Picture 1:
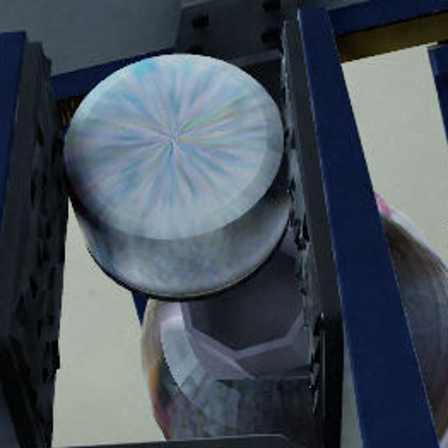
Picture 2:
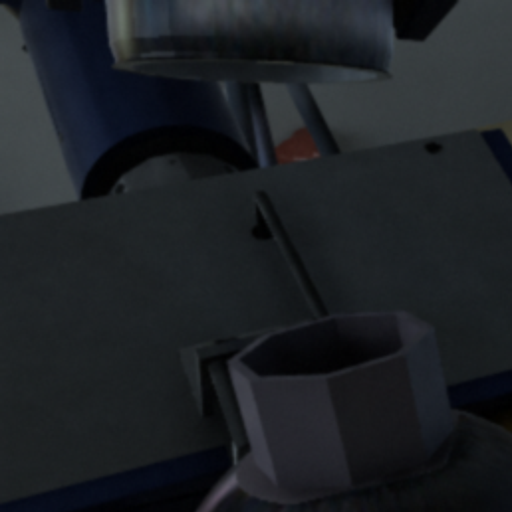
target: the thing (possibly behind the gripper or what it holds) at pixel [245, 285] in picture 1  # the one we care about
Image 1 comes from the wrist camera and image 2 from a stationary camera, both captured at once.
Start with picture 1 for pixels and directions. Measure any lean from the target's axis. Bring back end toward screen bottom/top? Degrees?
Toward screen bottom, 9°
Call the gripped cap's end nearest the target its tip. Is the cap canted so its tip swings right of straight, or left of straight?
Left
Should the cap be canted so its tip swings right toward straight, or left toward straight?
Right
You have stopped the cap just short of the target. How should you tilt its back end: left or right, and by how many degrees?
Left, 11°
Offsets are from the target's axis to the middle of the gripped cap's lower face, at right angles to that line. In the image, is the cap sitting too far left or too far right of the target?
Left
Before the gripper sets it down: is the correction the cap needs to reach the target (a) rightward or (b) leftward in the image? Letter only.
a
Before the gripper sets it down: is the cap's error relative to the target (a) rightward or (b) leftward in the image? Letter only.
b
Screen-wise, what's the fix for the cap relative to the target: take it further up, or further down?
Take it further down on the screen.
